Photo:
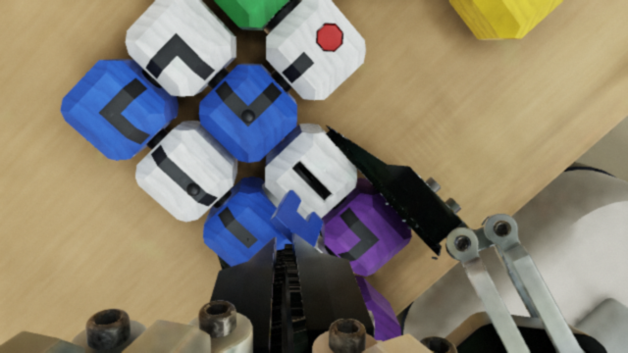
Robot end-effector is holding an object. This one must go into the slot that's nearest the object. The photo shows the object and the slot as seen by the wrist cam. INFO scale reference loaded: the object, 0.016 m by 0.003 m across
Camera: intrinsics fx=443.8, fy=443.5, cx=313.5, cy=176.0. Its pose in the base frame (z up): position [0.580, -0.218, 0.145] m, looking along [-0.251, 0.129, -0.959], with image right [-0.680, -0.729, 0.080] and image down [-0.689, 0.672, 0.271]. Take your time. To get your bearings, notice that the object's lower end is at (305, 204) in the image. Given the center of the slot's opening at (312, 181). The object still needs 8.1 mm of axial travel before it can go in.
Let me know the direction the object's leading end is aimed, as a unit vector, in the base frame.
[-0.10, -0.26, -0.96]
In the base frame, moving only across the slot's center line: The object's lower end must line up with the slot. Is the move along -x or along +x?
+x
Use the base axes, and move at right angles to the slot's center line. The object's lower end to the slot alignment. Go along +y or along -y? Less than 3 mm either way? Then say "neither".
-y
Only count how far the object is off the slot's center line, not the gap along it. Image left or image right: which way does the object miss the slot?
Image left
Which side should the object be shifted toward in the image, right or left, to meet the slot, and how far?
Right, 4.0 mm
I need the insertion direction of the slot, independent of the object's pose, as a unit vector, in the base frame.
[0.00, 0.00, -1.00]
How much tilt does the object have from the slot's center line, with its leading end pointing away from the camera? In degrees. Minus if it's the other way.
-3
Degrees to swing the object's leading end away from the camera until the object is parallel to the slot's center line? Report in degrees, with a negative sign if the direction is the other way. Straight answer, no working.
+3
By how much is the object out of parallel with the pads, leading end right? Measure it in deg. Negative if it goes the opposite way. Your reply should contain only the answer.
+15
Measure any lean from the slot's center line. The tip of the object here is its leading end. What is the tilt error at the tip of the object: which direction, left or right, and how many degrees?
Right, 16°
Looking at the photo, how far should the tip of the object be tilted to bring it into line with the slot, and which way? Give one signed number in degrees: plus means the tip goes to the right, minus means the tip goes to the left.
-16°
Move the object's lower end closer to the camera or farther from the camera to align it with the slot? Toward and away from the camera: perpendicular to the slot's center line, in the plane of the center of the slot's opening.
Closer
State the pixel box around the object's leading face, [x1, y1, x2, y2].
[288, 187, 323, 221]
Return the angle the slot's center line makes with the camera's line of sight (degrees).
17°
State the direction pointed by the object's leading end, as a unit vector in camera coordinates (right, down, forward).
[0.18, -0.37, 0.91]
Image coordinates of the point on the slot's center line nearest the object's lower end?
(314, 188)
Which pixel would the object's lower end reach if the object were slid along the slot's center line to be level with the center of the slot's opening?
(304, 197)
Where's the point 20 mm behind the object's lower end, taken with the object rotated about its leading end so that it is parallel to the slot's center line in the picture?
(310, 227)
